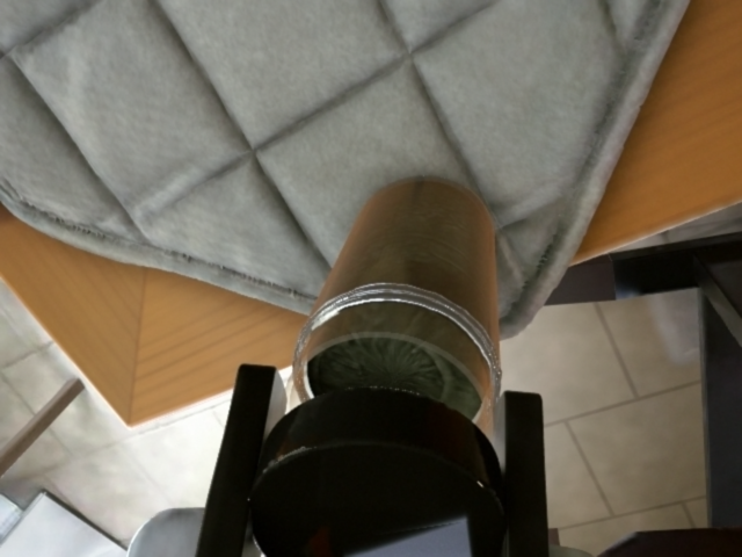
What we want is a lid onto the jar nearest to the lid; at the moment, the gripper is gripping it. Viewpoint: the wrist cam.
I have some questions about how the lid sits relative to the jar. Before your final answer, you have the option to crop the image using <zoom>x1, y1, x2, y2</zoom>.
<zoom>180, 107, 630, 557</zoom>
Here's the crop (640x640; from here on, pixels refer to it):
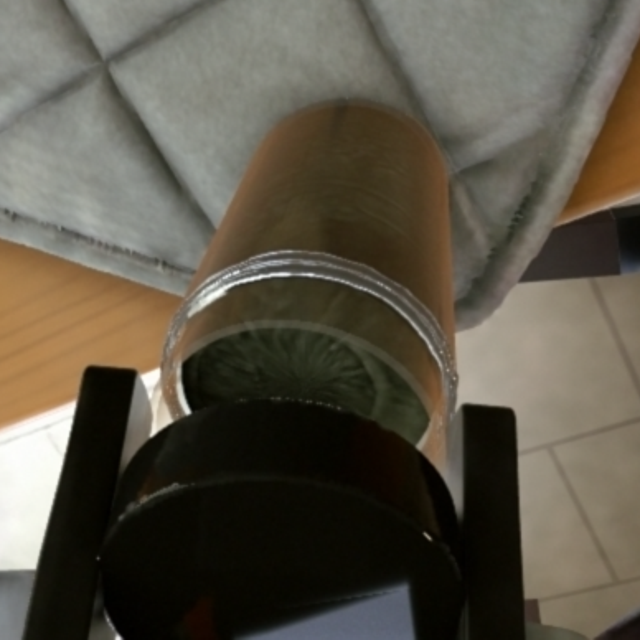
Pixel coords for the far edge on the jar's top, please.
(271, 552)
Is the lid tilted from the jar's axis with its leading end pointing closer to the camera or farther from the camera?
closer
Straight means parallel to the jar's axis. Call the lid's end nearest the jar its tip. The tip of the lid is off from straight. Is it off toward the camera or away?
toward
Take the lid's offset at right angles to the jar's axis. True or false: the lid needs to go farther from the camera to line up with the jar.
False
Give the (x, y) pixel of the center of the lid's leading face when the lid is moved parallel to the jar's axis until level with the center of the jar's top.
(290, 497)
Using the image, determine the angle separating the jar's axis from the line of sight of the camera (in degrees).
41.5
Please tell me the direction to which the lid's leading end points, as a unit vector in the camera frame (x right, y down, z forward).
[0.08, -0.52, 0.85]
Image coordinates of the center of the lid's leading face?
(284, 525)
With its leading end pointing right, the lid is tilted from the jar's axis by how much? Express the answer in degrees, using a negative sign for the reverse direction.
-5.2
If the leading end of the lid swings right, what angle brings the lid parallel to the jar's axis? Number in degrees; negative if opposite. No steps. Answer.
5.2
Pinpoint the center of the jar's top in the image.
(292, 447)
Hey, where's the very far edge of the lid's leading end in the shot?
(262, 627)
